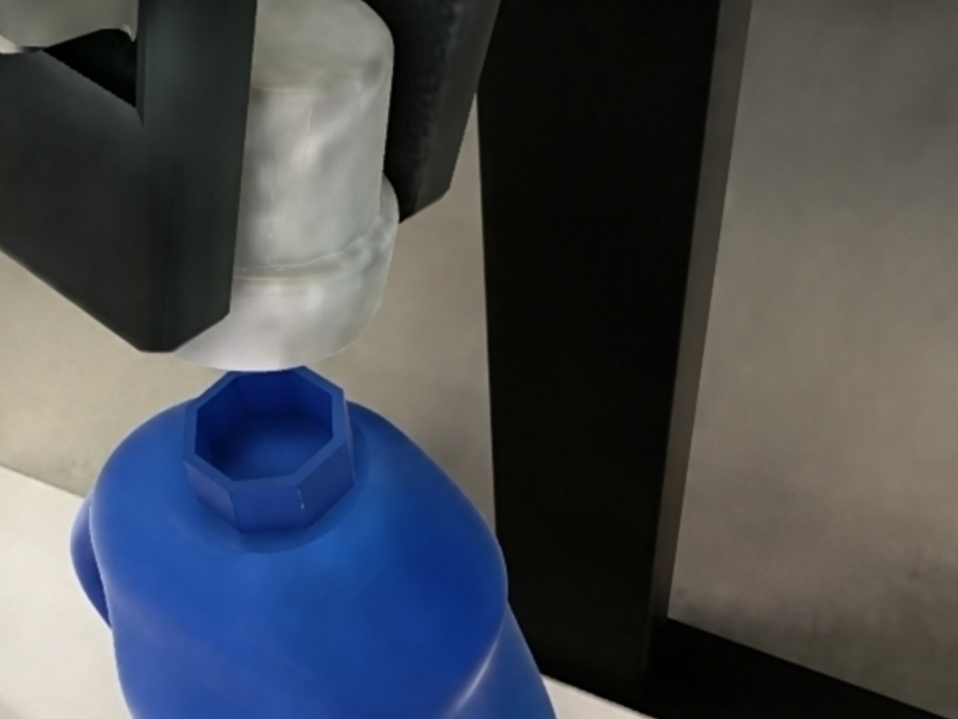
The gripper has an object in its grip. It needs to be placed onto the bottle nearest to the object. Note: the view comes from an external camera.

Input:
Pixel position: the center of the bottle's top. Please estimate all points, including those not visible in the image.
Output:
x=263, y=423
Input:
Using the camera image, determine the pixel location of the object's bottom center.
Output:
x=240, y=277
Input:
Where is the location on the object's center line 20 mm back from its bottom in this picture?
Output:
x=259, y=67
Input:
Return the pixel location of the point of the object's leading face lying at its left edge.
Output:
x=95, y=284
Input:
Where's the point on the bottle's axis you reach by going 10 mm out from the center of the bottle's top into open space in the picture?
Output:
x=248, y=362
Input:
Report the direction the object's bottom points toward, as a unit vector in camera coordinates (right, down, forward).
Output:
[-0.08, 0.70, 0.71]
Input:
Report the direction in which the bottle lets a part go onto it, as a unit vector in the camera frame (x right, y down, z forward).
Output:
[0.17, 0.64, 0.75]
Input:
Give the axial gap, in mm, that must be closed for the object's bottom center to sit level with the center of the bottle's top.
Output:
33 mm
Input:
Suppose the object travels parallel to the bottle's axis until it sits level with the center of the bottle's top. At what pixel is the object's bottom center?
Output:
x=295, y=504
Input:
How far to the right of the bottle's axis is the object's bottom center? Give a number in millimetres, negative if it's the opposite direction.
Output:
1
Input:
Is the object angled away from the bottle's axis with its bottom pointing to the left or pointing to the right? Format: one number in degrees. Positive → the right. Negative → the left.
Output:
-15
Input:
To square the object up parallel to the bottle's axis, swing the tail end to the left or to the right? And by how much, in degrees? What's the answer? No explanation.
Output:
left, 15°
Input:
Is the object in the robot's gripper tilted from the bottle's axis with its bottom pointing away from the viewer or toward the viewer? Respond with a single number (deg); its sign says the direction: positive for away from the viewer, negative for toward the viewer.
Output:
-2
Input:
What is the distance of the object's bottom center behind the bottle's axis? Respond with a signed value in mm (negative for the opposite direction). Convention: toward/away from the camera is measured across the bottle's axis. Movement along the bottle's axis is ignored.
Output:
-12
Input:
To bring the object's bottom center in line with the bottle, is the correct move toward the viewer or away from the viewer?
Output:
away
